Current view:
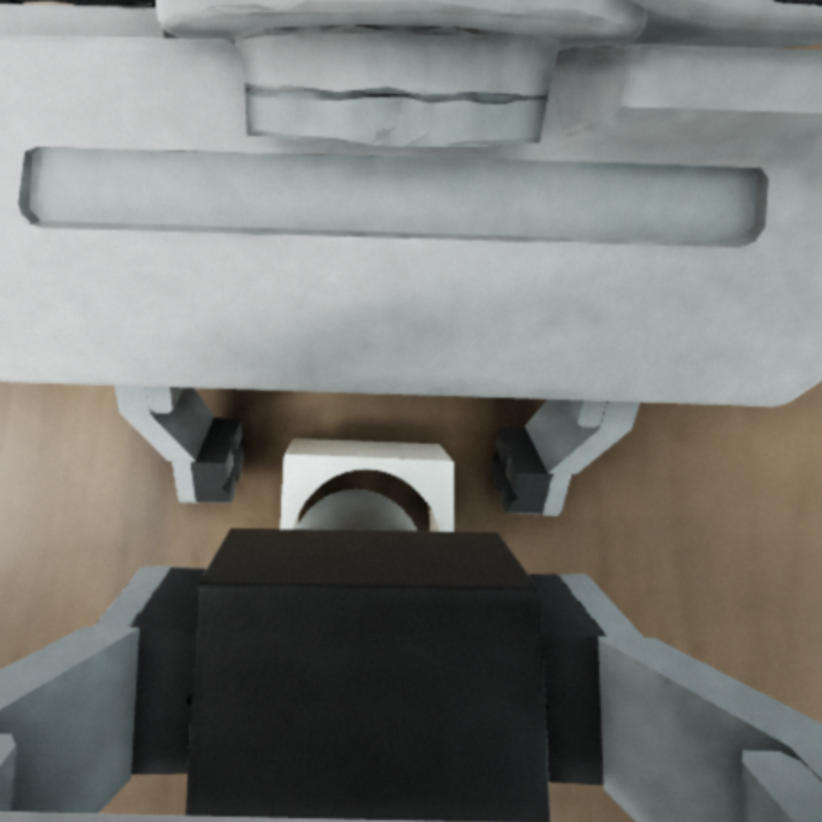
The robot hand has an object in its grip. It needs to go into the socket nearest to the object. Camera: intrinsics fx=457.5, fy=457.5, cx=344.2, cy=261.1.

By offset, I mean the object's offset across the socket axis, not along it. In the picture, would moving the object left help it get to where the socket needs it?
No
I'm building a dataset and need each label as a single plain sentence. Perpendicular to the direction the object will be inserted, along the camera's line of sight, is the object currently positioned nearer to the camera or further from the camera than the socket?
It is positioned further from the camera.
